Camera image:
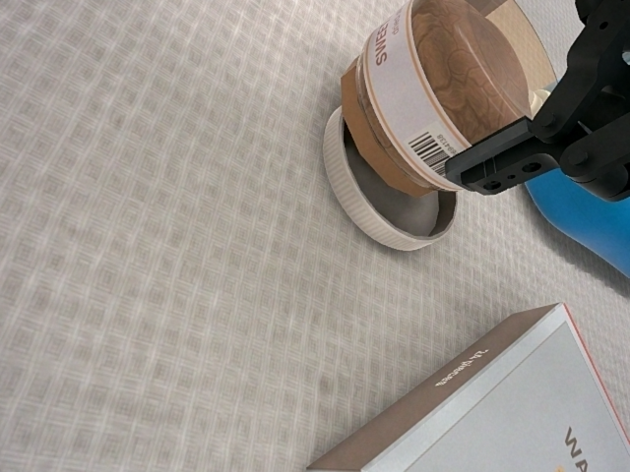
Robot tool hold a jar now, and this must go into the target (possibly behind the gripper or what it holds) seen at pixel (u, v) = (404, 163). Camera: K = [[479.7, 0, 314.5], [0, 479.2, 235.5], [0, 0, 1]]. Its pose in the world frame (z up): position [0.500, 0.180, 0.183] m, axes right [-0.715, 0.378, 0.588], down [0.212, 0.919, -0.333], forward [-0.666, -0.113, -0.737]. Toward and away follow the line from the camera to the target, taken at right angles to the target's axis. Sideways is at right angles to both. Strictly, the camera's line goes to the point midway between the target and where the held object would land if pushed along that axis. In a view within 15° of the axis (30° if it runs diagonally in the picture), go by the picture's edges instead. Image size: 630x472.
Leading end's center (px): (397, 126)
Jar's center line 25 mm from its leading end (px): (438, 99)
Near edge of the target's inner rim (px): (362, 193)
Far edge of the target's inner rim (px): (437, 139)
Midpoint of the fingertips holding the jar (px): (440, 99)
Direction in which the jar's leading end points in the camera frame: [-0.62, 0.31, 0.72]
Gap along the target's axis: 0.005 m
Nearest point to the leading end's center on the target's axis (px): (410, 159)
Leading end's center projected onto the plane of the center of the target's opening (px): (390, 130)
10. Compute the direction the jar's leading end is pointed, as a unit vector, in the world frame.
[0.04, -0.03, -1.00]
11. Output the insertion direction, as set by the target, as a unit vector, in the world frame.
[0.00, 0.00, -1.00]
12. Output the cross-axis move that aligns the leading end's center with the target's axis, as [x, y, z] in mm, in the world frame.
[1.0, 18.0, 0.0]
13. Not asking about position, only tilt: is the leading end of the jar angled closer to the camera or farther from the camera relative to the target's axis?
Closer
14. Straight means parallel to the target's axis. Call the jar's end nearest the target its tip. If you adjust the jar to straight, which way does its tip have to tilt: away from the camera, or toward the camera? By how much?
Away from the camera, 1.5 degrees
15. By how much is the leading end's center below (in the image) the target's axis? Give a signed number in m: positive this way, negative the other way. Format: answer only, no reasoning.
-0.017
